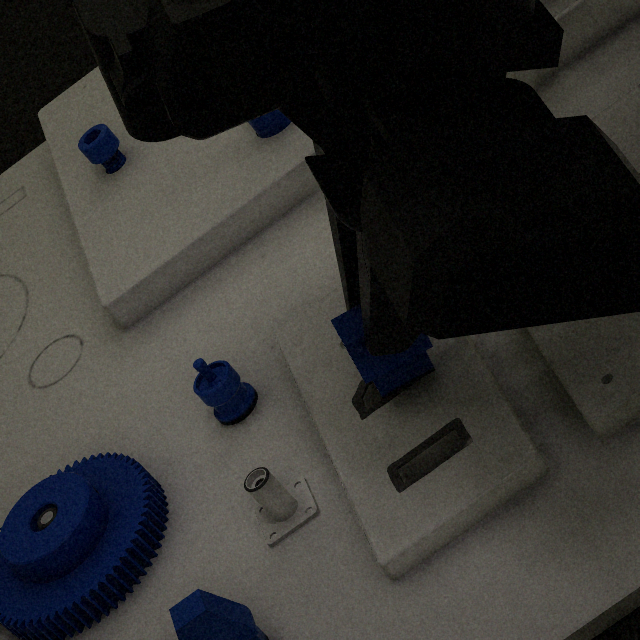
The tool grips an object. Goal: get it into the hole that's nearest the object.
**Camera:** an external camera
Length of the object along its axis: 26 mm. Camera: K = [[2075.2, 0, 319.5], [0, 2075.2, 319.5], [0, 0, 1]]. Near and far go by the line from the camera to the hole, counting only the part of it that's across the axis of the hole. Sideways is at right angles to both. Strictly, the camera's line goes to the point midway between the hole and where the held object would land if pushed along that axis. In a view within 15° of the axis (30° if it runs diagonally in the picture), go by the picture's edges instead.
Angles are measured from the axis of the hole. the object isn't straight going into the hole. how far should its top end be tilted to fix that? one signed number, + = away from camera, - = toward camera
+8°
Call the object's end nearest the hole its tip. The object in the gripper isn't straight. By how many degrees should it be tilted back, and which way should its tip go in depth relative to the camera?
8°, tip toward the camera
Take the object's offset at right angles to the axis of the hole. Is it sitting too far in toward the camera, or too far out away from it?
Too far in toward the camera
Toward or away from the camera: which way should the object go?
Away from the camera
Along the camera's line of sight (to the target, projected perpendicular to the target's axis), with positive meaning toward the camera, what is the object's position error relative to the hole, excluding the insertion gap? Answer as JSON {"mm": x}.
{"mm": 7.0}
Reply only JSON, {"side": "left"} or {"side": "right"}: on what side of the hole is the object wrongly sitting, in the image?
{"side": "right"}
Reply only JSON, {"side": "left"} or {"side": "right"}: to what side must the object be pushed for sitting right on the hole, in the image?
{"side": "left"}
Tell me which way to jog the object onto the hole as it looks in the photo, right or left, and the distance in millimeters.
Left, 4.4 millimeters
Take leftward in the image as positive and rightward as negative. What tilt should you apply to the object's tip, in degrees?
-9°
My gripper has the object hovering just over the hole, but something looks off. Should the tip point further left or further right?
Further right.
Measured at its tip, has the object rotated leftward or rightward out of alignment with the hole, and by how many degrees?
Leftward, 9°
